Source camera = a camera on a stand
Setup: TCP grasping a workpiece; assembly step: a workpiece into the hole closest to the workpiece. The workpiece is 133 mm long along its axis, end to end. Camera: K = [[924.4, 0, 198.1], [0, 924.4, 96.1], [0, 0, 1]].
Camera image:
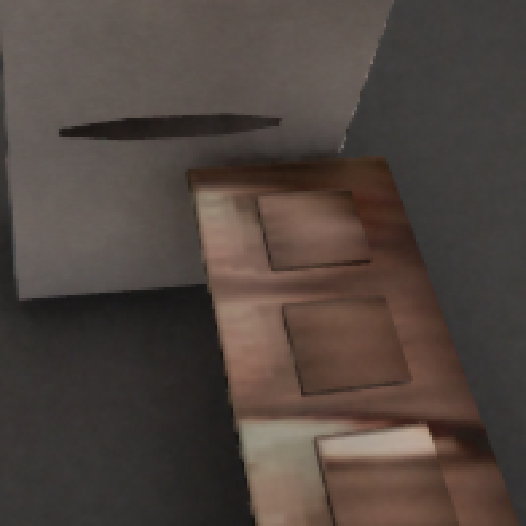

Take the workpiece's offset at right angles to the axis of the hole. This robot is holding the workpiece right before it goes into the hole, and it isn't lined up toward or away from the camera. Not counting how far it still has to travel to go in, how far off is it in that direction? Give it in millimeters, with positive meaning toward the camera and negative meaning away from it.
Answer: -11.2 mm

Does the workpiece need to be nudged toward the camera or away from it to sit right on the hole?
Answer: Toward it

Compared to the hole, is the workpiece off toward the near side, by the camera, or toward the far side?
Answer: Toward the far side, 11.2 mm.

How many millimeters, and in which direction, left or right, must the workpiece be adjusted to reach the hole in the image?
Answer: 13.7 mm, left
